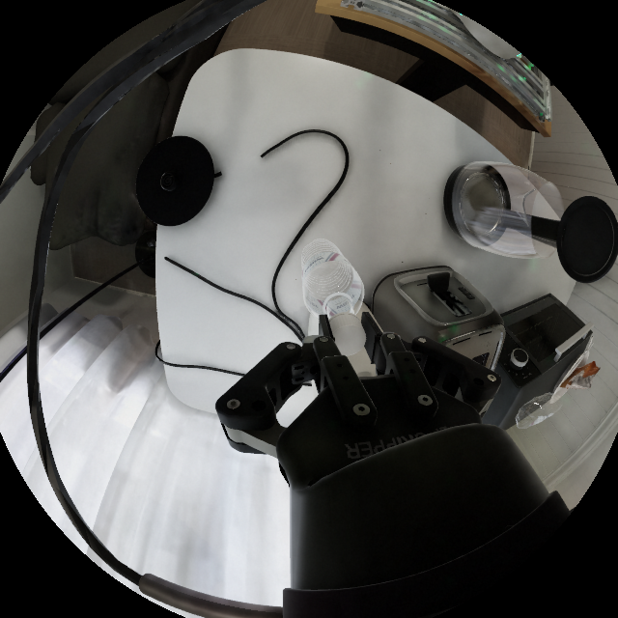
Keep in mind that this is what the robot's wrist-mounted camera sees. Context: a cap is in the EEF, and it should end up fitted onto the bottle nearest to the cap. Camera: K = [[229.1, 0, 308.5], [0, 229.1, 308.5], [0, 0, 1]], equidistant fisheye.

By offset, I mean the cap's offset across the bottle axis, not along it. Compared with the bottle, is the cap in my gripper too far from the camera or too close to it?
It's too close to the camera.
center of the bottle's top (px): [341, 316]
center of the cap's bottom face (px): [343, 327]
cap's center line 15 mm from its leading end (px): [347, 339]
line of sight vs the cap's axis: 34°
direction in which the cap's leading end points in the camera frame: [-0.05, -0.46, 0.89]
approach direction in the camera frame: [-0.05, -0.47, 0.88]
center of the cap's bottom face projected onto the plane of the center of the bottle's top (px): [339, 315]
